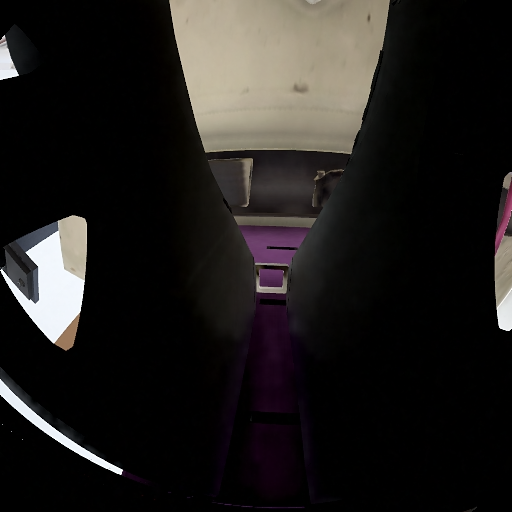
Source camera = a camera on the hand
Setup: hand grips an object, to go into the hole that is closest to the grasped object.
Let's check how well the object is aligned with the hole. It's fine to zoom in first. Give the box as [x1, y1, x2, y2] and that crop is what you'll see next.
[230, 240, 330, 340]
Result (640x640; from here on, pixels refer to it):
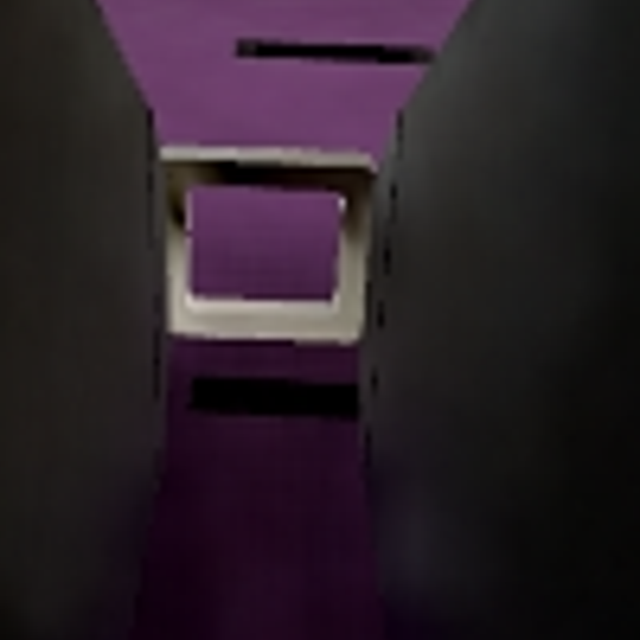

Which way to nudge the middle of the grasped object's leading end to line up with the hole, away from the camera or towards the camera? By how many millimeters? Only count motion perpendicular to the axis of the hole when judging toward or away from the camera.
towards, 2.9 mm

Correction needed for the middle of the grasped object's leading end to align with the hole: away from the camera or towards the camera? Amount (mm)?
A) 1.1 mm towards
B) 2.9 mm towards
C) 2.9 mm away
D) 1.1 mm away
B

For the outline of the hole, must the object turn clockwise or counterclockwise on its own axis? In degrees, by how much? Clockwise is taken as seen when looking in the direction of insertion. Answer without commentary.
clockwise, 1°

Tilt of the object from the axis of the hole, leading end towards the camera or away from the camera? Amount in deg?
towards, 2°

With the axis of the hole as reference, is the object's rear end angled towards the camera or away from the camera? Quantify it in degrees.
away, 2°

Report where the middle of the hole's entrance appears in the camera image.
(333, 400)

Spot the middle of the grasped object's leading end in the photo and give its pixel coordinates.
(260, 331)

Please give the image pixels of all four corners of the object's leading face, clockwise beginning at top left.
(158, 319), (363, 328), (363, 342), (156, 333)

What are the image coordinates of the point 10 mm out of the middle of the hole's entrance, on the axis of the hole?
(343, 276)

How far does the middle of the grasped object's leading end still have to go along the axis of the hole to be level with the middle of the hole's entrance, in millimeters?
3.1 mm

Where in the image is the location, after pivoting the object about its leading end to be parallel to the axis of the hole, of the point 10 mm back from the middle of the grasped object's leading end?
(264, 204)

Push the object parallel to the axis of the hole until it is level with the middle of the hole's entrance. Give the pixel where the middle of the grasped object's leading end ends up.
(258, 368)

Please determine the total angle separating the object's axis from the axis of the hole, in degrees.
2°
